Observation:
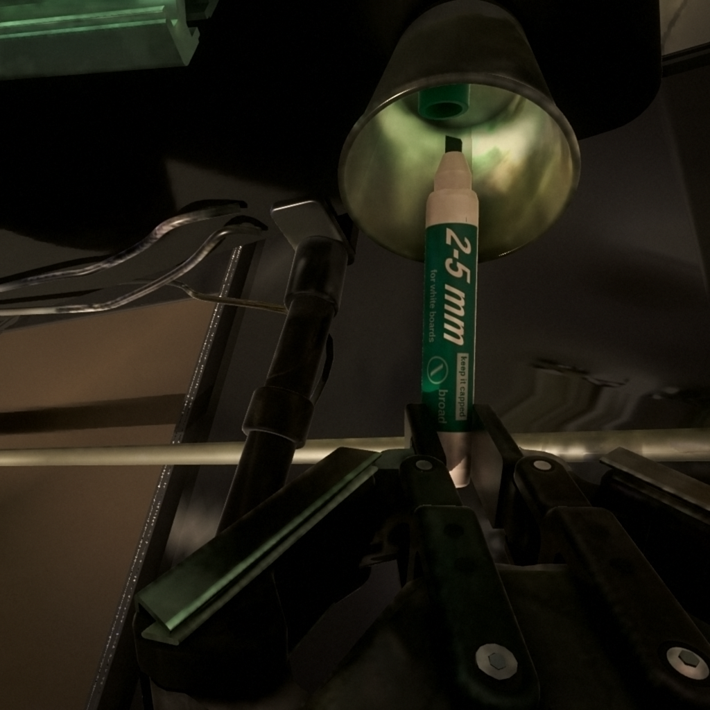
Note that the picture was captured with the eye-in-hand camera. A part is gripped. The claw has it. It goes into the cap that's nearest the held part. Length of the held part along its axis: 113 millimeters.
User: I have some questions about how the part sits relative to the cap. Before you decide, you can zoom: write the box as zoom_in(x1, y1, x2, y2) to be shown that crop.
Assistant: zoom_in(360, 40, 560, 240)
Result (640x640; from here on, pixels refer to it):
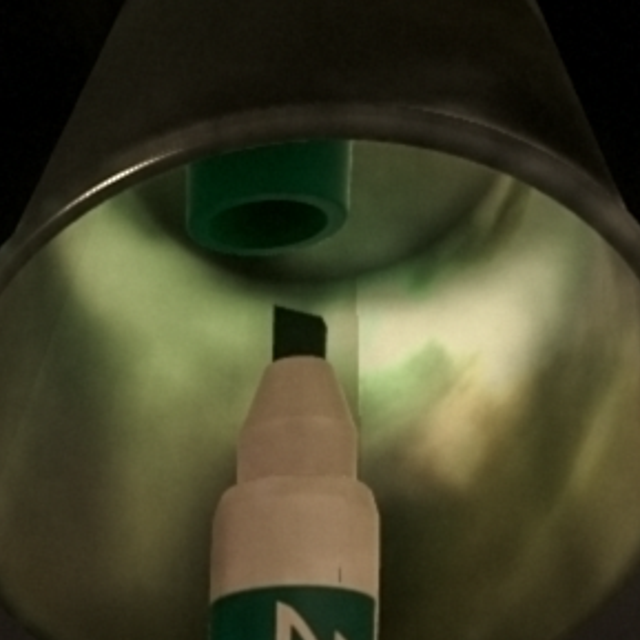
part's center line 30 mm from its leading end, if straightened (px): (291,604)
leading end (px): (294,306)
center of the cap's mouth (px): (266,225)
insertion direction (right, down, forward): [0.00, -1.00, -0.07]
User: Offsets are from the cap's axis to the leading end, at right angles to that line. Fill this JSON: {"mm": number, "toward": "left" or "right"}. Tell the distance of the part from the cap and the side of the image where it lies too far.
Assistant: {"mm": 2.9, "toward": "right"}
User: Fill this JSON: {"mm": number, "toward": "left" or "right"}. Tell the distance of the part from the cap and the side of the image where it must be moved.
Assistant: {"mm": 2.9, "toward": "left"}
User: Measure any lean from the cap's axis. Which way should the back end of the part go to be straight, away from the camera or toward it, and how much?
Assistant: Away from the camera, 5 degrees.
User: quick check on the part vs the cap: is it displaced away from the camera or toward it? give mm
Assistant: toward the camera, 1.1 mm
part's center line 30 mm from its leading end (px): (287,599)
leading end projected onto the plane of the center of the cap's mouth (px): (295,218)
